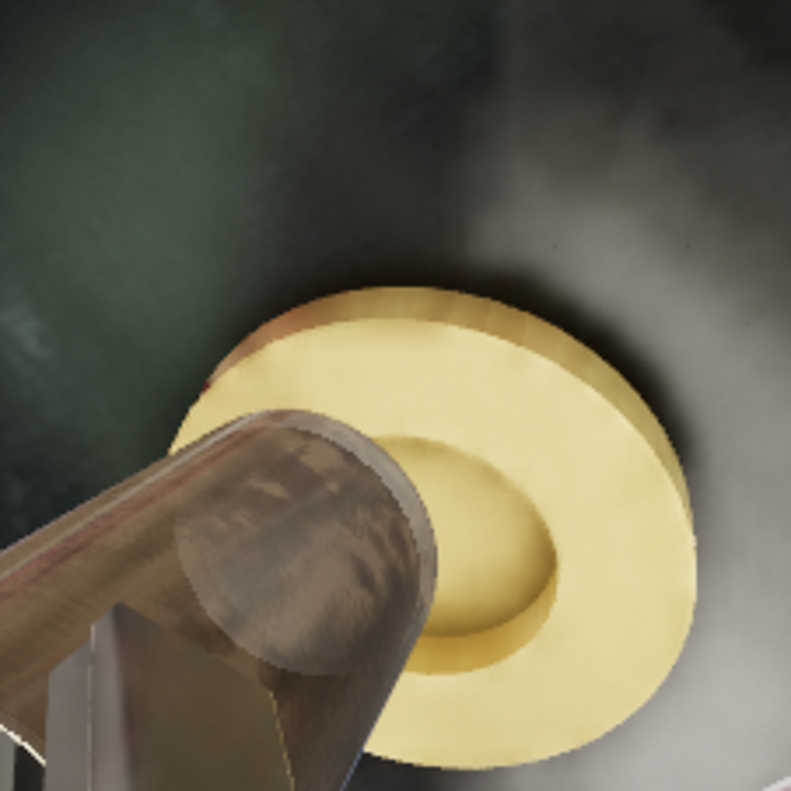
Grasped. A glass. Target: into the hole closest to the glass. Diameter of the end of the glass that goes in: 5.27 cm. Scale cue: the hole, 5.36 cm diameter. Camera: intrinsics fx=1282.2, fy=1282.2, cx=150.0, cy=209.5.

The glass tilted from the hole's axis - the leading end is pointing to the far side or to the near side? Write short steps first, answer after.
Leading end at (306, 536)
30 mm back along its center line: (238, 608)
If it were straight, that would be at (269, 641)
The difference has a component of 16.9 px to the near side
At about 4.72 px/mm, that's 16.9 / 4.72 = 3.6 mm
Its tail end leans asin(3.6 / 30) = 7° that way, so its leading end points to the far side
So: Far side
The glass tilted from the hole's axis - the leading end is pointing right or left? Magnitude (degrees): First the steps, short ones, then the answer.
Leading end at (306, 536)
30 mm back along its center line: (238, 608)
If it were straight, that would be at (269, 641)
The difference has a component of 38.7 px left
At about 6.1 px/mm, that's 38.7 / 6.1 = 6.3 mm
Its tail end leans asin(6.3 / 30) = 12° that way, so its leading end points right
So: Right, 12°
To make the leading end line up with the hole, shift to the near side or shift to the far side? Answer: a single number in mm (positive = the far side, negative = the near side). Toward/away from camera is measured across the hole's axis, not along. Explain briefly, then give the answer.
Leading end at (306, 536), hole at (410, 559)
Gap along the axis ≈ 8.6 mm
Pushed straight in, it lands at (315, 510)
Its miss has a component of 16.1 px to the near side
Scale that way ≈ 4.29 px/mm
Offset = 16.1 / 4.29 = 3.8 mm
So: 3.8
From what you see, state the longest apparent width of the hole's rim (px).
292 px
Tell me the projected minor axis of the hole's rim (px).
230 px
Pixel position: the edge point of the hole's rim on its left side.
(275, 513)
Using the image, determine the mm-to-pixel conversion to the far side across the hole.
4.3
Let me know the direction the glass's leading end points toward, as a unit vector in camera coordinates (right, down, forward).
[0.48, -0.18, 0.86]
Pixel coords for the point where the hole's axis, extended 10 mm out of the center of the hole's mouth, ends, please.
(403, 591)
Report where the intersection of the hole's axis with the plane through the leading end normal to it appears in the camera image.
(404, 587)
